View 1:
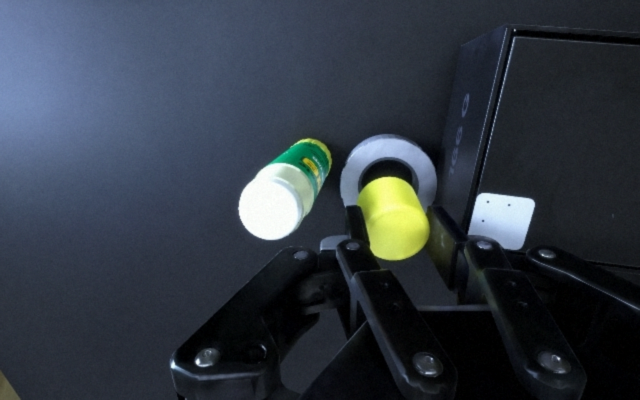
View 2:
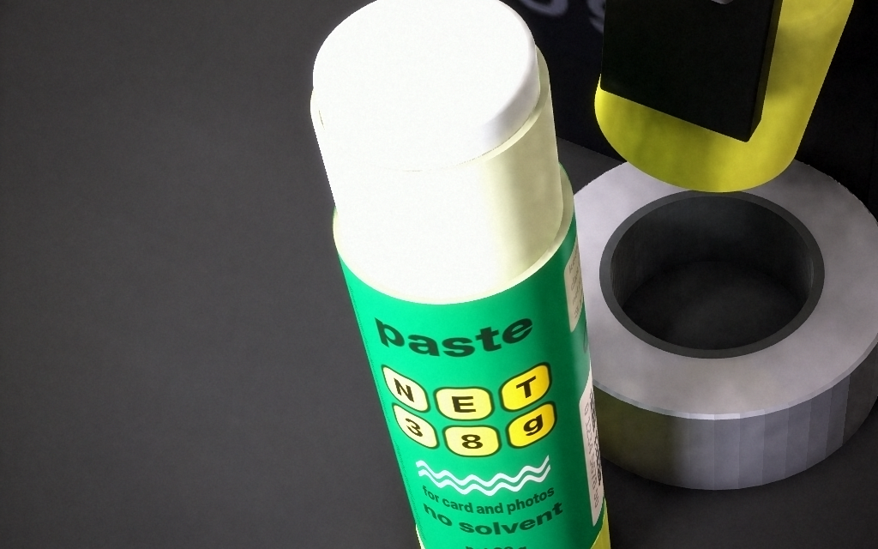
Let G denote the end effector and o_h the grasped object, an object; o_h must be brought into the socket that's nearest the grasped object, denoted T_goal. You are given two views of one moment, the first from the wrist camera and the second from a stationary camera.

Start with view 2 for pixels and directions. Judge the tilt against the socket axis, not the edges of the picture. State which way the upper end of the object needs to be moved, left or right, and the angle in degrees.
Left, 13 degrees

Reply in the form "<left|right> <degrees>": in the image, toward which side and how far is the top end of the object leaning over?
right 13

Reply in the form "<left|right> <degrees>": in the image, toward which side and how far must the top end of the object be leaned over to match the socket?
left 13

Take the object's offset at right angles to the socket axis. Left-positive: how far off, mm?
1.9 mm

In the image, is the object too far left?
Yes

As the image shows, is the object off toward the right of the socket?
No

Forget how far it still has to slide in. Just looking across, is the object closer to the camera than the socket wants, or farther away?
closer

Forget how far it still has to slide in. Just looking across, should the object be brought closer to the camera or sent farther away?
farther away

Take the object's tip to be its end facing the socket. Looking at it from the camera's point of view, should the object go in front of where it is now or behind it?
behind
